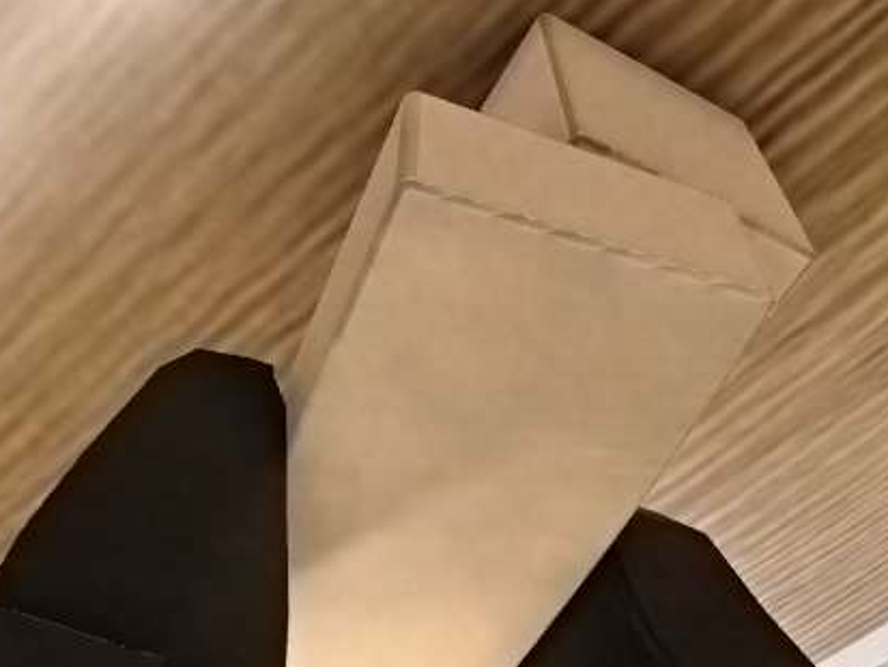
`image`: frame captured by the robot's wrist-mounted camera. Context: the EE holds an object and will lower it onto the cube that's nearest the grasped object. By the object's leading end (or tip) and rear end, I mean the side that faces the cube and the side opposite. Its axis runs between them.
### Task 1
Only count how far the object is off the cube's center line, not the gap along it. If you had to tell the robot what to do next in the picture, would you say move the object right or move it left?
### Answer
I'd say move it right.
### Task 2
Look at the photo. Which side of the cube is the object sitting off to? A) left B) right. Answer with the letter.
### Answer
A
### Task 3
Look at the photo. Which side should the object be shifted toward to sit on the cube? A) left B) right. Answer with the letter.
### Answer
B
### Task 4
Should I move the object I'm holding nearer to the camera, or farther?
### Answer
I should move it nearer.
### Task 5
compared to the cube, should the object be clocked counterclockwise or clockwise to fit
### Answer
clockwise
